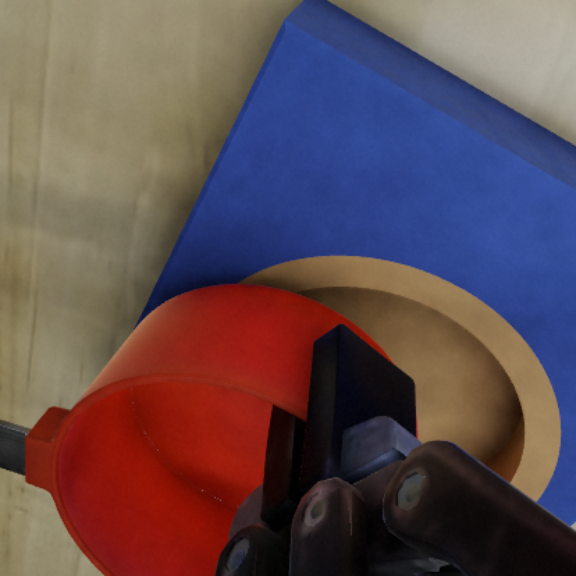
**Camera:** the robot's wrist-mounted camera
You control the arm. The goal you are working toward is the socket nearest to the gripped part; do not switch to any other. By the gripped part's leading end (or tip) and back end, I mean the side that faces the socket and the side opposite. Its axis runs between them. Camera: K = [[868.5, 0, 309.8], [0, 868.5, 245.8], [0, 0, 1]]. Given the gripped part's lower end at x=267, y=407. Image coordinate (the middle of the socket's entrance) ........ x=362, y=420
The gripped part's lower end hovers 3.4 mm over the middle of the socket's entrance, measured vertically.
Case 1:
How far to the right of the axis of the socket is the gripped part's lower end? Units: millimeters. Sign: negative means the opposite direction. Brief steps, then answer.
Leading end at x=267, y=407, socket at x=362, y=420
Gap along the axis ≈ 3.4 mm
Pushed straight in, it lands at x=271, y=398
Its miss has a component of 92.9 px to the left
Scale that way ≈ 4.32 px/mm
Offset = 92.9 / 4.32 = 21.5 mm
=> -21.5
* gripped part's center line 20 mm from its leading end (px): x=241, y=469
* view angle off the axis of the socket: 43 degrees
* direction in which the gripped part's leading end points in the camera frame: [0.24, -0.49, 0.84]
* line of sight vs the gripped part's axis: 44 degrees
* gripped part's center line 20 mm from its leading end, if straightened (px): x=240, y=469
